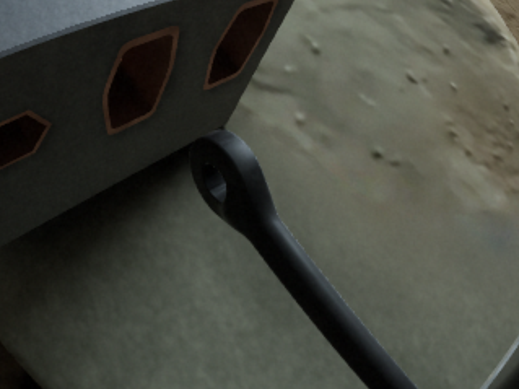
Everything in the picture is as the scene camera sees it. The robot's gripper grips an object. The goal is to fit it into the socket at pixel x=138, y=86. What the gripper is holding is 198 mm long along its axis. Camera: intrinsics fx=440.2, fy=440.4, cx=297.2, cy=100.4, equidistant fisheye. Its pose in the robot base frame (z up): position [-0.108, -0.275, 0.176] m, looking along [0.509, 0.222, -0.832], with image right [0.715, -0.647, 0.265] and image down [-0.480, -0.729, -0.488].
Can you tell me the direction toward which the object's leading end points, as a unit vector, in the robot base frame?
[0.05, 1.00, 0.04]
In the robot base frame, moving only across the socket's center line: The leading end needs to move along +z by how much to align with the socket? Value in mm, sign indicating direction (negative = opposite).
11.3
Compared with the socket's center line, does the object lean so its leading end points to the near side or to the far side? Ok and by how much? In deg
1.1 degrees to the near side
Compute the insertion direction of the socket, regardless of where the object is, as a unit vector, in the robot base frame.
[0.00, 1.00, 0.00]
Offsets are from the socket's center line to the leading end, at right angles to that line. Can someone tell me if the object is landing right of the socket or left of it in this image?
It's landing right of it.
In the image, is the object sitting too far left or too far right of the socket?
Right
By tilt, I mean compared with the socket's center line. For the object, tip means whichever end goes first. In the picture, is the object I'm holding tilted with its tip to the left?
No
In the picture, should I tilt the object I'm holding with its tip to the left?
Yes
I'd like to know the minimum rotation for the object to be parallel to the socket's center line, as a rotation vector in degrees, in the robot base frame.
[-2, 0, 3]
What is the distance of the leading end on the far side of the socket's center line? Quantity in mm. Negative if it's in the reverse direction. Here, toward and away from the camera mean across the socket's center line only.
12.9
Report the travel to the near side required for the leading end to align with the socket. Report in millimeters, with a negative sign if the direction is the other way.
12.9
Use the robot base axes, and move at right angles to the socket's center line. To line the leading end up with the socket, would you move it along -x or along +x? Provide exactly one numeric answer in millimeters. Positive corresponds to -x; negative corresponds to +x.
7.2
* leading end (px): [200, 139]
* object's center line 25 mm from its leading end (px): [273, 240]
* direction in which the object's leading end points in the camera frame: [-0.60, -0.77, 0.22]
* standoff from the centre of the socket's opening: 11.5 mm
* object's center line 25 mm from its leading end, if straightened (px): [280, 236]
